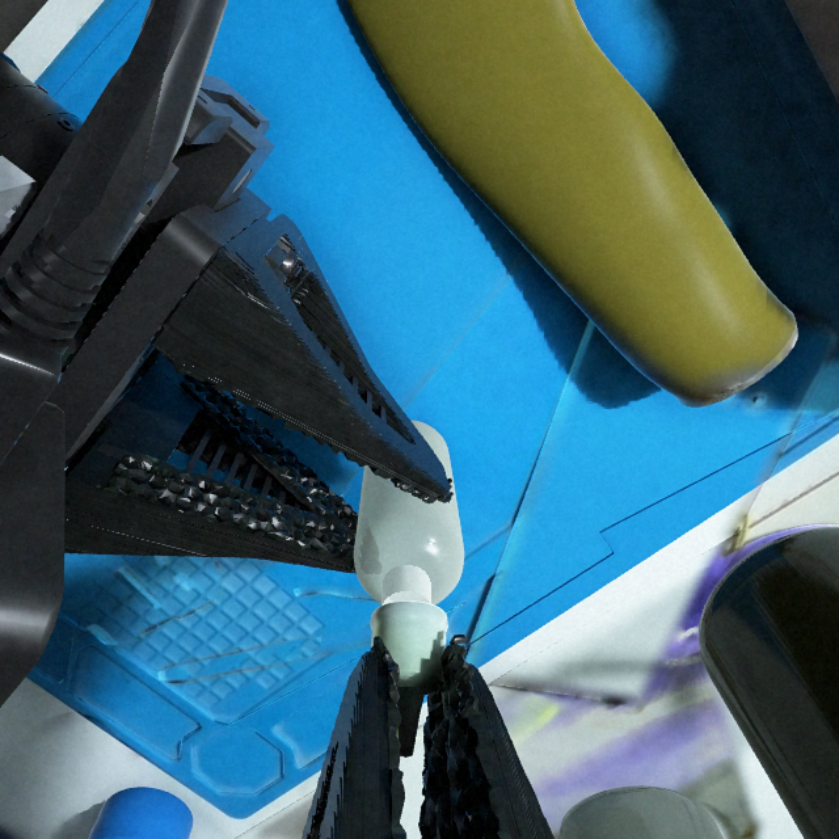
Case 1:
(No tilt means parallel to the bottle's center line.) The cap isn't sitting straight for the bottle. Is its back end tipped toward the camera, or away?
Away
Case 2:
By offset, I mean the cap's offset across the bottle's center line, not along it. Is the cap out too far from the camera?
No
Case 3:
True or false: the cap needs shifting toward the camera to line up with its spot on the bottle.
False
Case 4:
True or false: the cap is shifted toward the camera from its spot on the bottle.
True
